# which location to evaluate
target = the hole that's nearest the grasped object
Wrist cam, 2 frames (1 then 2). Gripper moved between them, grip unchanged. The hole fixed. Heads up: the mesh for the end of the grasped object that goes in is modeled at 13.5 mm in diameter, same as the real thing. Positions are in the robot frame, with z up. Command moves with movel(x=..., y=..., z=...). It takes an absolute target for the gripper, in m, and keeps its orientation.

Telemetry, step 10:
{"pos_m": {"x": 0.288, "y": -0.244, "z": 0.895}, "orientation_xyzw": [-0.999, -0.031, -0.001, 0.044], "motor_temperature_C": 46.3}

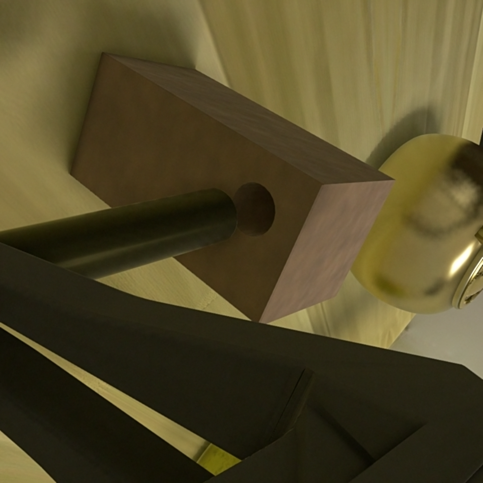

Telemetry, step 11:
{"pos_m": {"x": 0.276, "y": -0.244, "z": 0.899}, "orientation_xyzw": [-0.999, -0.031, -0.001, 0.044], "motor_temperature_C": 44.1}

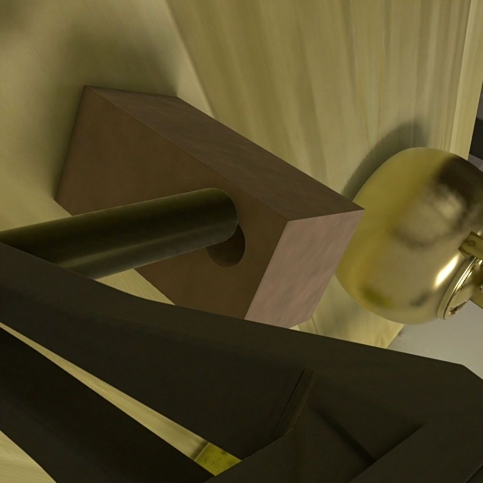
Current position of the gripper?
{"x": 0.276, "y": -0.244, "z": 0.899}

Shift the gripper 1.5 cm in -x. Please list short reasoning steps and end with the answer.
Now at {"x": 0.276, "y": -0.244, "z": 0.899}
Move by {"x": -0.015, "y": 0.000, "z": 0.000}
x: 0.276 - 0.015 = 0.261
y: -0.244 + 0.000 = -0.244
z: 0.899 + 0.000 = 0.899
Final answer: movel(x=0.261, y=-0.244, z=0.899)

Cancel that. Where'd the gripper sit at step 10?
{"x": 0.288, "y": -0.244, "z": 0.895}

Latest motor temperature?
44.1 C
